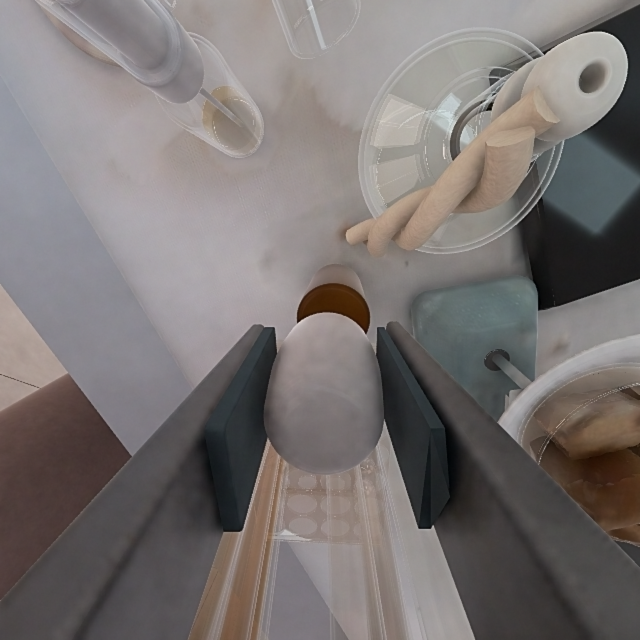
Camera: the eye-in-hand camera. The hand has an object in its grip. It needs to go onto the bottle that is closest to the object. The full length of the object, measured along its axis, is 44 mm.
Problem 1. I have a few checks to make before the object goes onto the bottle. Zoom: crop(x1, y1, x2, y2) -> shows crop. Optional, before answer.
crop(210, 230, 490, 510)
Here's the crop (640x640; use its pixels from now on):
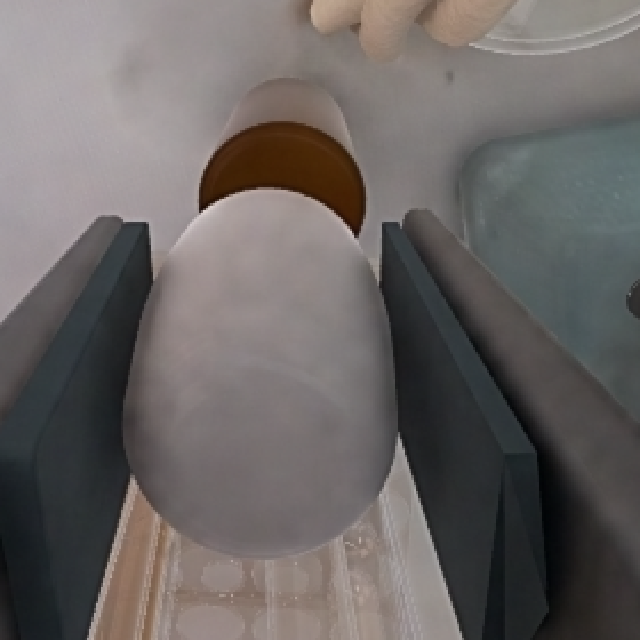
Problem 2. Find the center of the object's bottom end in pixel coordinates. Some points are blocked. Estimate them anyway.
(267, 285)
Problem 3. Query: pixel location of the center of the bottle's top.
(282, 209)
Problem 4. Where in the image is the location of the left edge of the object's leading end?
(169, 280)
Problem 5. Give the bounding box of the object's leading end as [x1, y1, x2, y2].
[169, 188, 367, 377]
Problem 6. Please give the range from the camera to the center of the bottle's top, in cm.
11.7 cm
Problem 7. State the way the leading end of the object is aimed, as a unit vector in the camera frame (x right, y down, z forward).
[0.05, -0.20, 0.98]
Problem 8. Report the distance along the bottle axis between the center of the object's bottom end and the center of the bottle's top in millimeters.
25.2 mm
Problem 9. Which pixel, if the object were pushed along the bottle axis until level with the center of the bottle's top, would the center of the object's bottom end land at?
(271, 224)
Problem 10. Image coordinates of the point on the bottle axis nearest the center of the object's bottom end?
(281, 268)
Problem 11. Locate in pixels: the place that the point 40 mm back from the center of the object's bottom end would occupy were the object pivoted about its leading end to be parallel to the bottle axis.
(254, 488)
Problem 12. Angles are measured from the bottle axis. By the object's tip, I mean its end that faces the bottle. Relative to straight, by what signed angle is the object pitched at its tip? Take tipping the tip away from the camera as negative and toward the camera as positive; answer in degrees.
-8°
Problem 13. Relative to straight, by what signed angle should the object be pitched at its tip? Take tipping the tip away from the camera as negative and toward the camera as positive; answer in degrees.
+8°
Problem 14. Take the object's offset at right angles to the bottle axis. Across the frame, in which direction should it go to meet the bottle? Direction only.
right
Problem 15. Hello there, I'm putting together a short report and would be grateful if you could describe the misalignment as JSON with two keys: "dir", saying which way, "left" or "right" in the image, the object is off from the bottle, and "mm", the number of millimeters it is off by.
{"dir": "left", "mm": 1.8}
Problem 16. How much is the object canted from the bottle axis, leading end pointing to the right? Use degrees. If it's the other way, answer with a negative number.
0
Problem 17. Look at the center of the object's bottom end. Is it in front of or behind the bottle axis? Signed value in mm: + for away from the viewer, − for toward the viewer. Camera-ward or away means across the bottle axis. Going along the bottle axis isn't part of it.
3.0
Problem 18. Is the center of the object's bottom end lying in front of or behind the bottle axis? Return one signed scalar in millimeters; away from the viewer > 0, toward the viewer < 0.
3.0
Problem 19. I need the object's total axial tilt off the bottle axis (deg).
8 degrees
